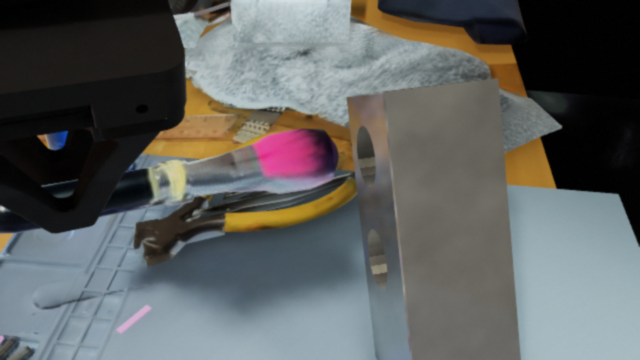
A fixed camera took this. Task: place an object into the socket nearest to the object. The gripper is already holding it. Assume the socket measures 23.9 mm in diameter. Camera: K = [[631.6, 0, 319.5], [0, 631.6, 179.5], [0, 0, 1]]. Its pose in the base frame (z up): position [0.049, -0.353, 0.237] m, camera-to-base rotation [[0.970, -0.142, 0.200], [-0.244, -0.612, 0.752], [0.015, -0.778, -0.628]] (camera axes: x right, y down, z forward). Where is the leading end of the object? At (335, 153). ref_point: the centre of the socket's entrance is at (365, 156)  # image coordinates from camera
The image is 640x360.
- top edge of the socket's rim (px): (361, 125)
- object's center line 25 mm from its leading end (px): (271, 164)
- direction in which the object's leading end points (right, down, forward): [0.95, -0.18, 0.25]
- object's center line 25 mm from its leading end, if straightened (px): (270, 162)
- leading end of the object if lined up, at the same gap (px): (334, 161)
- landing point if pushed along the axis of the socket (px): (367, 148)
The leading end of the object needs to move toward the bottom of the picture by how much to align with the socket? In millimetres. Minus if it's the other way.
3
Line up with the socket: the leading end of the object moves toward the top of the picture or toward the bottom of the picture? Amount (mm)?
3 mm down
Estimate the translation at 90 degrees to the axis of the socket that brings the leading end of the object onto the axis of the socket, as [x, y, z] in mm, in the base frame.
[0.0, 1.0, -4.5]
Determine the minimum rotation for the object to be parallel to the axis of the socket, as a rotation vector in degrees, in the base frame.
[0, 0, -4]
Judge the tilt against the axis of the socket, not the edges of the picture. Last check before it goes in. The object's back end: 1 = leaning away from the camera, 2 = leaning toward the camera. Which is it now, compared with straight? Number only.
2
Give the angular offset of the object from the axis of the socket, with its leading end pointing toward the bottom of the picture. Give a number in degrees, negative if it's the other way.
-2
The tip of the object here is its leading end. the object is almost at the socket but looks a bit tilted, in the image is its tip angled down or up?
its tip is angled up.
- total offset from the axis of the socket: 5 mm
